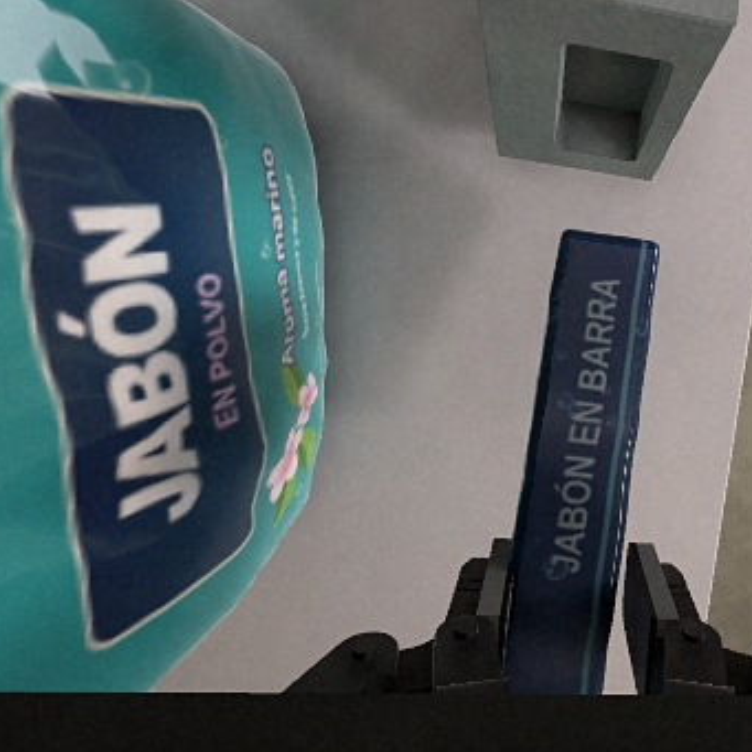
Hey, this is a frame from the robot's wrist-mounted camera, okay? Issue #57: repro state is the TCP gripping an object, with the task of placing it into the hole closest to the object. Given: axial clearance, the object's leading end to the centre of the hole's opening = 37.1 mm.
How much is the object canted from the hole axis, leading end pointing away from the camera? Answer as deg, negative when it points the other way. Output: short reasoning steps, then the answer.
If it were straight, the object would be seen about 74° from end-on
It's seen about 84° from end-on
Its rear end leans 84 - 74 = 10° away from the camera, so its leading end points towards the camera
Answer: -10
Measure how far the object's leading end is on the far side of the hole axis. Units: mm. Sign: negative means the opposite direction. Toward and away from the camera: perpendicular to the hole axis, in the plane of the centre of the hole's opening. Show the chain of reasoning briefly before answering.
Leading end at (603, 244), hole at (605, 112)
Gap along the axis ≈ 37.1 mm
Pushed straight in, it lands at (616, 140)
Its miss has a component of 25.5 px away from the camera
Scale that way ≈ 1.39 px/mm
Offset = 25.5 / 1.39 = 18.3 mm
Answer: 18.3
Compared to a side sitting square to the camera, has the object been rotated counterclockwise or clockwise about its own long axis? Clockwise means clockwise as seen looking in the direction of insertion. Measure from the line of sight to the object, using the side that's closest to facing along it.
clockwise
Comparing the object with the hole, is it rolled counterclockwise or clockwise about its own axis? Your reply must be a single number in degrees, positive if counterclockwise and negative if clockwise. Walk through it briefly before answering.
Across its leading end, its midline runs from (561, 237) to (643, 250)
Matched to the hole, that would run from (561, 237) to (643, 250)
So it's rolled about 0°
Answer: 0
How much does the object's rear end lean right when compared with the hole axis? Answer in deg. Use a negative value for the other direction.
-1
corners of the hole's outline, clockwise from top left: (561, 41), (678, 63), (635, 162), (552, 148)
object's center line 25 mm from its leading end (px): (591, 321)
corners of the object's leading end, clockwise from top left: (563, 224), (661, 239), (630, 257), (559, 247)
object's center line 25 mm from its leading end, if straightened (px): (592, 321)
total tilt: 9 degrees
